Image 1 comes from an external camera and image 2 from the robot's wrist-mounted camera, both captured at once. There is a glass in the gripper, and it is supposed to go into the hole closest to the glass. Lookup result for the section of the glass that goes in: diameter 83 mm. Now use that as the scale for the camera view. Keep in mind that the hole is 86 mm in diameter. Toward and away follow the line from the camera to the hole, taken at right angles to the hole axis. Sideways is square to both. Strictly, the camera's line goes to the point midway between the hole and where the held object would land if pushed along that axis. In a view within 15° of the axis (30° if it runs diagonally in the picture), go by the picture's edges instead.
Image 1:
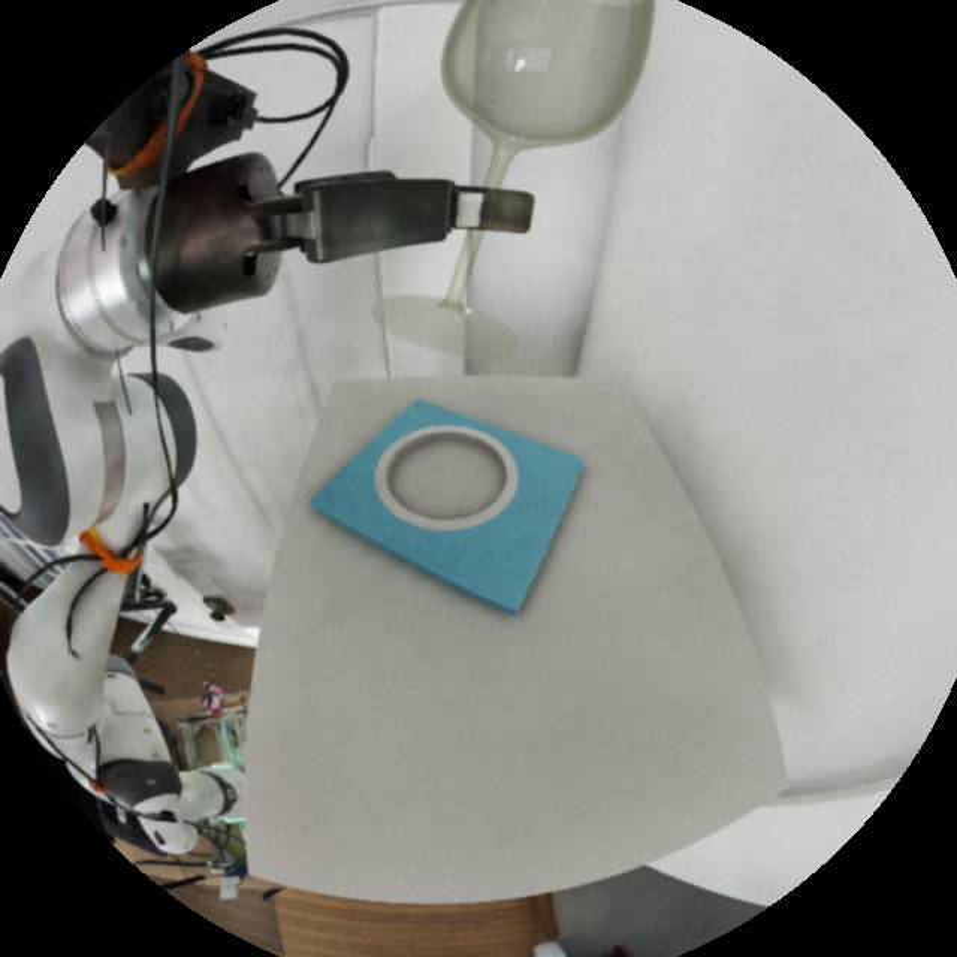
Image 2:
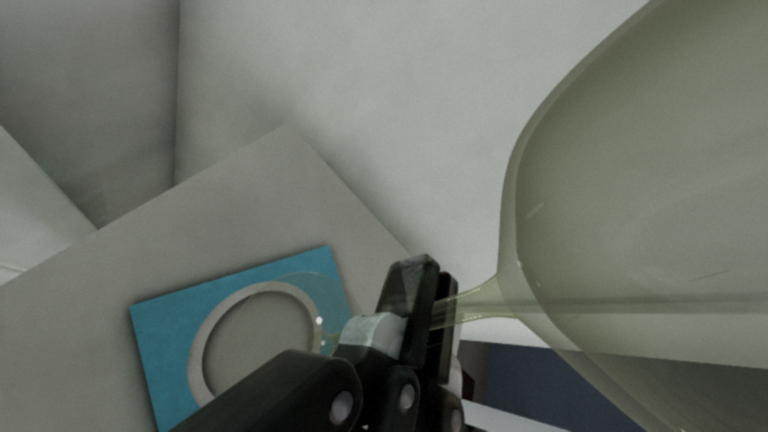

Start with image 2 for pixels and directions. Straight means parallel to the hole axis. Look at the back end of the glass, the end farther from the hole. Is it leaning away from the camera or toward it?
Away
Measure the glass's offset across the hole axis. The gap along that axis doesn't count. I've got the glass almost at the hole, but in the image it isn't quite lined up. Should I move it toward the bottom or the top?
bottom
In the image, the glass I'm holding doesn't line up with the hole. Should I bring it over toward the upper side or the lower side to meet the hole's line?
lower
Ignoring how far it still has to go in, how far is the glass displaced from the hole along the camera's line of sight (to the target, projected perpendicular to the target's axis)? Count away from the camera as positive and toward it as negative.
-11 mm
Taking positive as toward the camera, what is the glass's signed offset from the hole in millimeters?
+11 mm
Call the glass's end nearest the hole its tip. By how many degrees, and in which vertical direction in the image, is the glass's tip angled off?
15° down
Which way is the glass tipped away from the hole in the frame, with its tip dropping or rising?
dropping
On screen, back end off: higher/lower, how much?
Higher, 15°
